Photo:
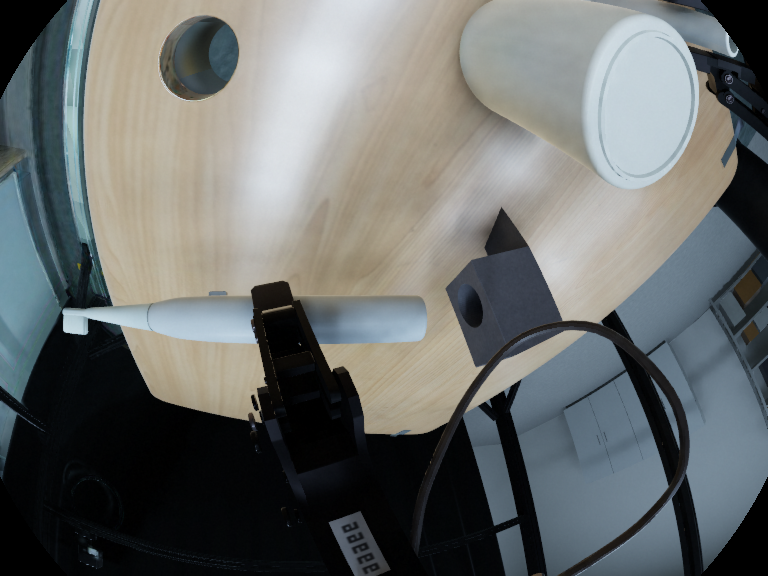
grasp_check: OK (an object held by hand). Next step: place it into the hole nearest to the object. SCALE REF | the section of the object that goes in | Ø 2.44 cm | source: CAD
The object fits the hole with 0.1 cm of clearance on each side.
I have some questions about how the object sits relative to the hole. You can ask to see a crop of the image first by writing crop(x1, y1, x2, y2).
crop(280, 190, 580, 490)
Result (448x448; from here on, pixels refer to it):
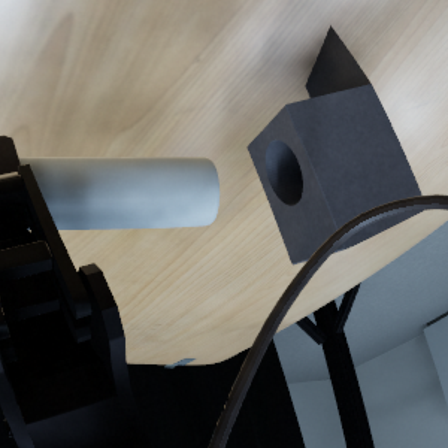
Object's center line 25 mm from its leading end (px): [139, 192]
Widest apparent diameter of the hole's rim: 68 px
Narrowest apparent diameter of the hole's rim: 34 px
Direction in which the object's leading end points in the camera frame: [0.98, 0.00, 0.22]
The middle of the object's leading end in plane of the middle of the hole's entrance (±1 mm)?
No
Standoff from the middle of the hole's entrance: 0.033 m
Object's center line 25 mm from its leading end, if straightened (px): [142, 210]
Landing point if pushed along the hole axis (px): [286, 167]
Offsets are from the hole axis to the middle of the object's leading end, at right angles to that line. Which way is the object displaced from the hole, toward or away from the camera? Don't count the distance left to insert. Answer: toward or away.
toward
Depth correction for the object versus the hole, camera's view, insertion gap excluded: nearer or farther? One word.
farther
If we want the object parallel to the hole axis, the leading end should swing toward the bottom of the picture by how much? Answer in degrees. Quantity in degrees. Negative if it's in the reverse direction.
-14.1
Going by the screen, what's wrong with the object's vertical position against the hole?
It's high
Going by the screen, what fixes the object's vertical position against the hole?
Bring it lower
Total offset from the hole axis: 0.004 m
